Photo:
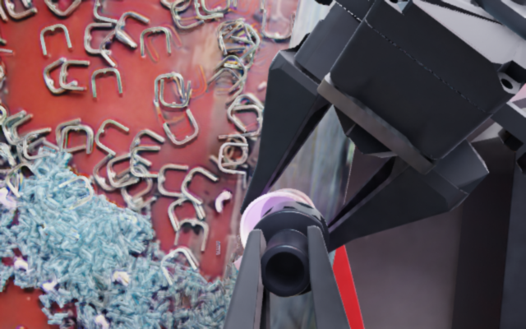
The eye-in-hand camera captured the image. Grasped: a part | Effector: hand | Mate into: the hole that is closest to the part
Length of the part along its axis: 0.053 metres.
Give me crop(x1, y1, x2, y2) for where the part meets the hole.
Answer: crop(230, 159, 400, 329)
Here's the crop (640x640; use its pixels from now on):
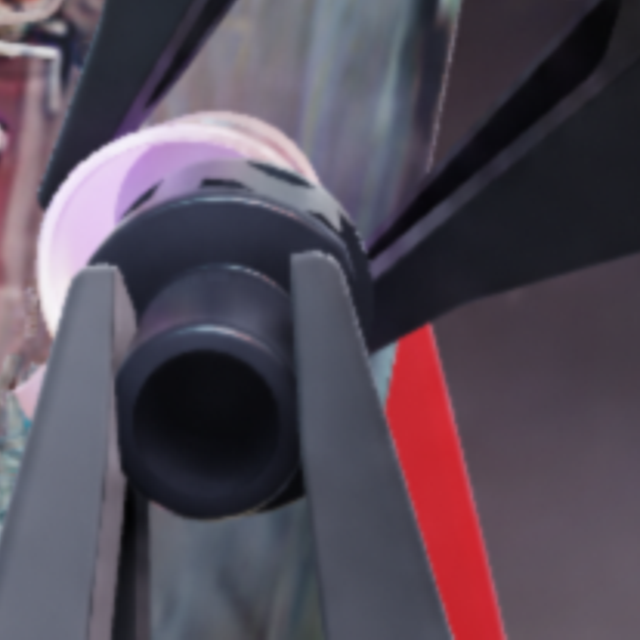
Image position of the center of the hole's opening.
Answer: [182, 273]
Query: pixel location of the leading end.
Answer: [236, 289]
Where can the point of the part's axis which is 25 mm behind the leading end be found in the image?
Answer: [224, 341]
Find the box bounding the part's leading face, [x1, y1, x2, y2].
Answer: [102, 155, 371, 423]
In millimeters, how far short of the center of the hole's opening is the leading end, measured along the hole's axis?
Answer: Can't tell exactly when looking along the axis: roughly 0 to 14 mm. A side view would help.
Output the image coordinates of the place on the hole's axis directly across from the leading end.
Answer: [179, 278]
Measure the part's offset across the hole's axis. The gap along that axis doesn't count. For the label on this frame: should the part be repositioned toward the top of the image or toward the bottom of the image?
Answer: Top
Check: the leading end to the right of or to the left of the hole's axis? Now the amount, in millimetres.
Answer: 5.8 mm right
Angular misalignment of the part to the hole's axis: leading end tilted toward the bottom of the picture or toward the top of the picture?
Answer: up
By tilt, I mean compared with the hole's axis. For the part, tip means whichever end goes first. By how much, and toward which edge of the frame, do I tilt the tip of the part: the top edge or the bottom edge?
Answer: 3° toward the bottom edge
